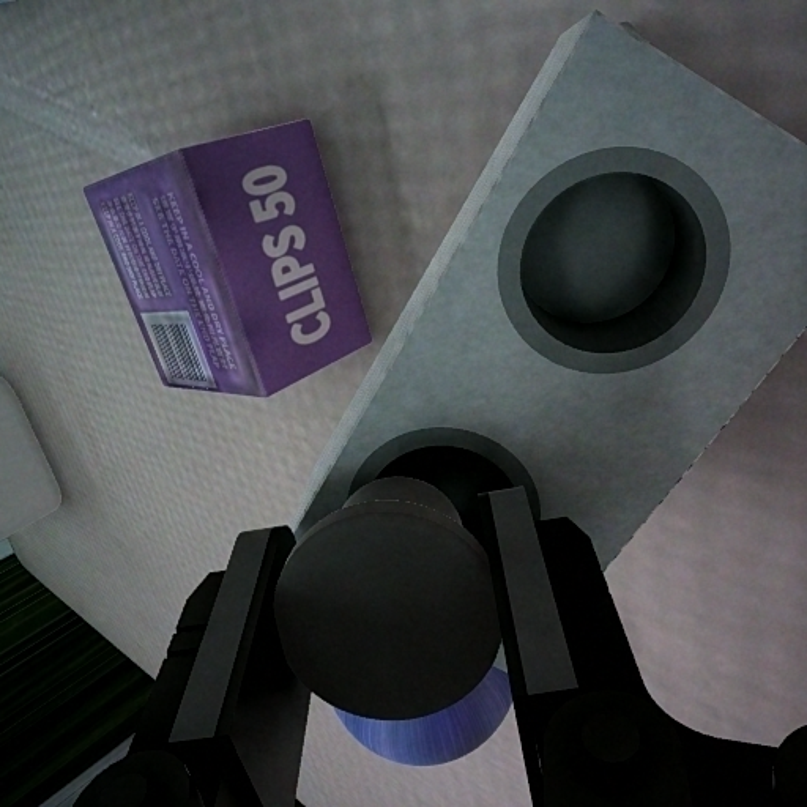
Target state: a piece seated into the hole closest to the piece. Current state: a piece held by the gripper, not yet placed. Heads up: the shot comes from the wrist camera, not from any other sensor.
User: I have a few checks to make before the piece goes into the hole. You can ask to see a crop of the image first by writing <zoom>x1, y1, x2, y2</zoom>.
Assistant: <zoom>200, 280, 580, 660</zoom>
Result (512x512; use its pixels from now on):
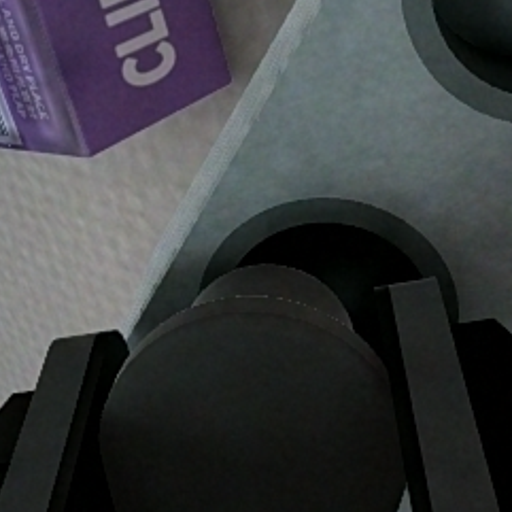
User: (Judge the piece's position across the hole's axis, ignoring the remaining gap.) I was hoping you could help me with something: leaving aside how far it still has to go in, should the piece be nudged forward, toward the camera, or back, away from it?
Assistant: forward
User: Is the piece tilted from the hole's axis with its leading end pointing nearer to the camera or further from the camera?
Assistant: further
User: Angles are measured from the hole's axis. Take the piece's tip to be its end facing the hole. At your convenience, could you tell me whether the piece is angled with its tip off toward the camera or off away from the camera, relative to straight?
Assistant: Away
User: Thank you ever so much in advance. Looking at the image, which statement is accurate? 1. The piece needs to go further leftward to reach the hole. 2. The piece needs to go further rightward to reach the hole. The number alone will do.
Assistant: 2
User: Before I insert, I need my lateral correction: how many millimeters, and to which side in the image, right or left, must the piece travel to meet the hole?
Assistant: 6.8 mm, right
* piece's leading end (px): (268, 341)
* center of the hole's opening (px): (326, 316)
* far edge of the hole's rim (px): (316, 402)
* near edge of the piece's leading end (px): (276, 260)
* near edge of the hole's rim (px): (337, 223)
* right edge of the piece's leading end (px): (354, 350)
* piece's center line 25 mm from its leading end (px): (253, 448)
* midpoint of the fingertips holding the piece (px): (260, 410)
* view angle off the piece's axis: 25°
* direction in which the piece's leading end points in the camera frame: [0.06, -0.25, 0.97]
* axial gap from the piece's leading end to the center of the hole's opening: 2.0 mm
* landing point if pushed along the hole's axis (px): (270, 332)
